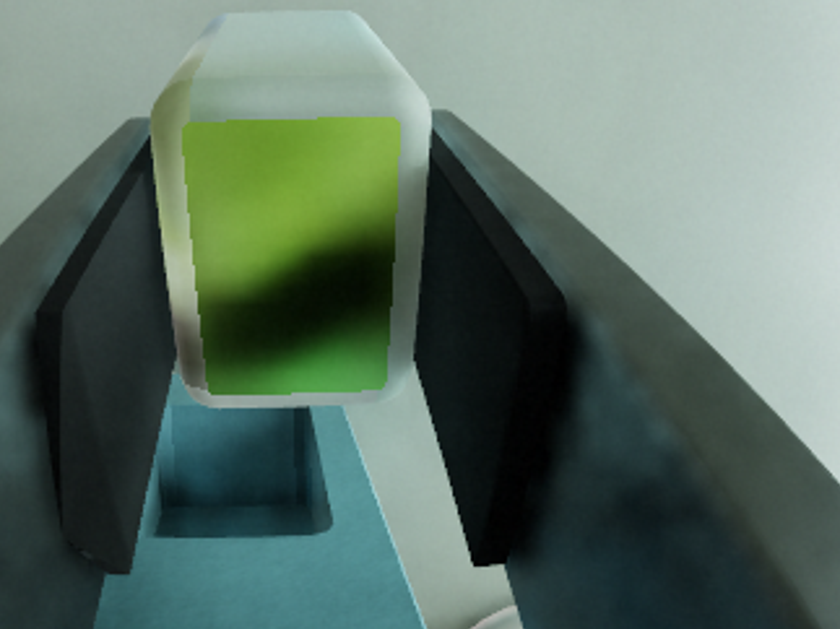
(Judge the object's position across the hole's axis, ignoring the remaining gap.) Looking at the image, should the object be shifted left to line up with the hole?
Yes
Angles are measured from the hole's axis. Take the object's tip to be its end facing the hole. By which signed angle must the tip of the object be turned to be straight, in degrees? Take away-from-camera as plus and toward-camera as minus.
-23°
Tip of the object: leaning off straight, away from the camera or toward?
Away
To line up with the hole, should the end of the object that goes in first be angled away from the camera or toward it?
toward
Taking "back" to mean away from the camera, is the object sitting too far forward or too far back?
too far forward
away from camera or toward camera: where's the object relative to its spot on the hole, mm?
toward camera, 5 mm
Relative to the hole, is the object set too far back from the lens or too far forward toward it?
Too far forward toward the lens, 5 mm.
